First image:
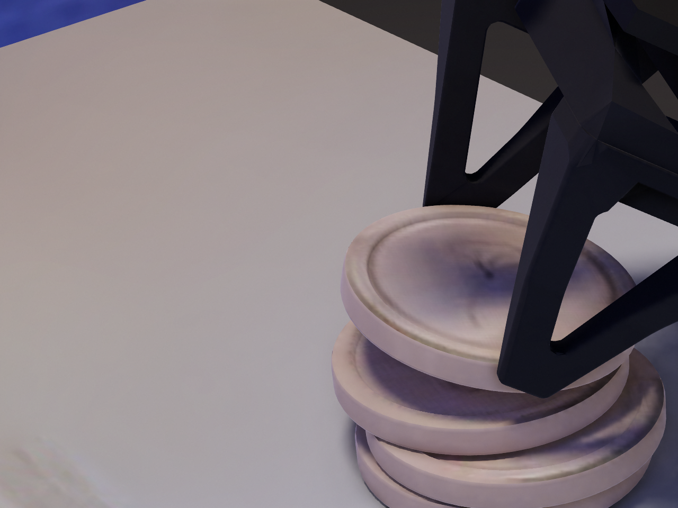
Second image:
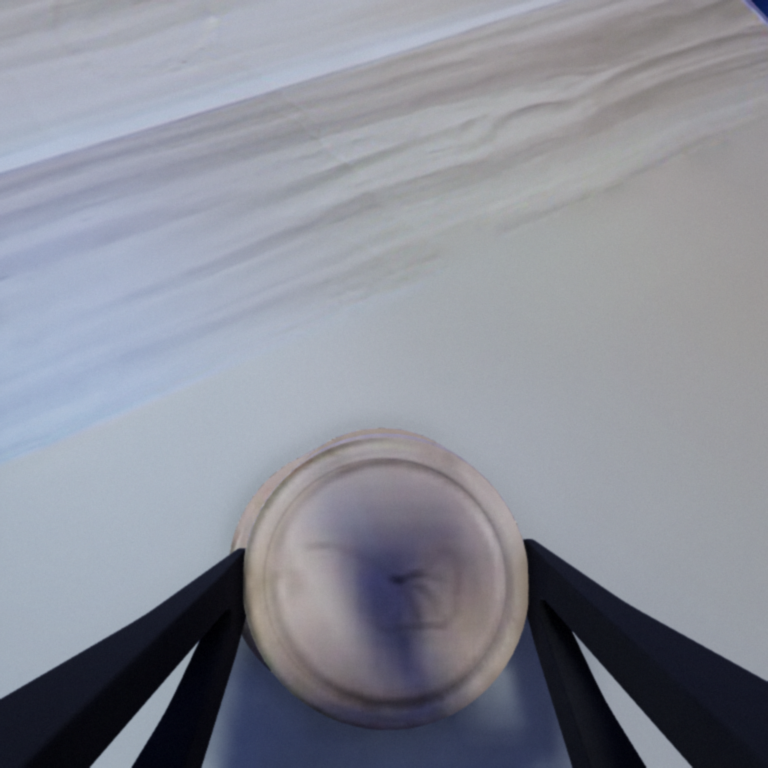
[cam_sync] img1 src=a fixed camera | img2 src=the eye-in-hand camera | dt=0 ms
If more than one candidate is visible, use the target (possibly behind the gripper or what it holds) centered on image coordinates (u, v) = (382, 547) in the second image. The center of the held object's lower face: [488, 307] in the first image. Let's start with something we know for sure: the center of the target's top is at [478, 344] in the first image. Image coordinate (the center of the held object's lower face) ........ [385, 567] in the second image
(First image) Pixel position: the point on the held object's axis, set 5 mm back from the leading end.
[491, 291]
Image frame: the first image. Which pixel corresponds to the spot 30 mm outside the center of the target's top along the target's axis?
[470, 246]
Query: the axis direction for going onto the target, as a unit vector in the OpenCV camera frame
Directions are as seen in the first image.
[0.10, 0.87, 0.48]
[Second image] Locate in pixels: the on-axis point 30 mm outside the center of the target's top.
[388, 570]
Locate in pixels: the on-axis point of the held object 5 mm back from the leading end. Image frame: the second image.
[384, 575]
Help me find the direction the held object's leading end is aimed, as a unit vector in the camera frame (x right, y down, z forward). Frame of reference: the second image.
[0.02, 0.04, 1.00]
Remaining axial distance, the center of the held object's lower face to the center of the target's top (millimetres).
10.7 mm
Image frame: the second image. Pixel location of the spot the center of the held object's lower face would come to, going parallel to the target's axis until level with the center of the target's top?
[383, 559]
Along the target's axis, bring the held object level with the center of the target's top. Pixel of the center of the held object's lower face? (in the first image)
[490, 342]
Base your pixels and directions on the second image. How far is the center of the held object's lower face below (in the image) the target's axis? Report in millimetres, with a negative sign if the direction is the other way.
3.5
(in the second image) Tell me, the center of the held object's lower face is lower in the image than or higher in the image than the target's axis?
Lower
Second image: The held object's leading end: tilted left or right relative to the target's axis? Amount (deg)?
Right, 4°
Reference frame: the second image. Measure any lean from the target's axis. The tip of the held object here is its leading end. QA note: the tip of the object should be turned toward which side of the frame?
Left
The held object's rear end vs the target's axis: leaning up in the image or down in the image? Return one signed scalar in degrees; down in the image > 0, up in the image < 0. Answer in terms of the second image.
12
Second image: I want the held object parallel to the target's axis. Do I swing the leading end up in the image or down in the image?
Down
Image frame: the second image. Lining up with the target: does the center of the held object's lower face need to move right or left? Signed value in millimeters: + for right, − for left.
-0.3
